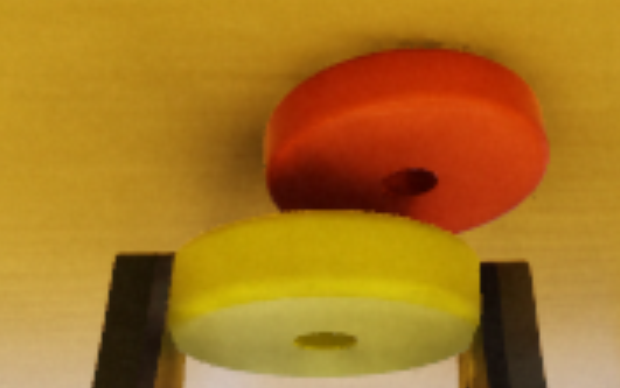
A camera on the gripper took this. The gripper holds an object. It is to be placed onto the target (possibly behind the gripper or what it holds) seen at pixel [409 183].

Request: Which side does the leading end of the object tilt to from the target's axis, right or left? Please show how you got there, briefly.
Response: Leading end at [326, 264]
10 mm back along its center line: [325, 348]
If it were straight, that would be at [330, 345]
The difference has a component of 6.0 px left
At about 8.63 px/mm, that's 6.0 / 8.63 = 0.7 mm
Its tail end leans asin(0.7 / 10) = 4° that way, so its leading end points right
So: Right
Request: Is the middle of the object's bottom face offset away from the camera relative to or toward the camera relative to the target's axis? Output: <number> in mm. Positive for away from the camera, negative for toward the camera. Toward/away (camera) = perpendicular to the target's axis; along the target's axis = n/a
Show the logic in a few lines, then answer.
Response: Leading end at [326, 264], target at [409, 183]
Gap along the axis ≈ 11.5 mm
Pushed straight on, it lands at [321, 181]
Its miss has a component of 10.9 px toward the camera
Scale that way ≈ 3.79 px/mm
Offset = 10.9 / 3.79 = 2.9 mm
So: -2.9
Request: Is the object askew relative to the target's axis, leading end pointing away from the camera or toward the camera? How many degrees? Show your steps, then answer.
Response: If it were straight, the object would be seen about 65° from end-on
It's seen about 71° from end-on
Its tail end leans 71 - 65 = 6° away from the camera, so its leading end points toward the camera
So: Toward, 6 degrees
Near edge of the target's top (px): [407, 104]
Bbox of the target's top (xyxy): [267, 103, 549, 247]
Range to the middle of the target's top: 13.7 cm
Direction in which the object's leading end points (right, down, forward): [-0.02, -0.82, 0.58]
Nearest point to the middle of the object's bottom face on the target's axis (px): [419, 265]
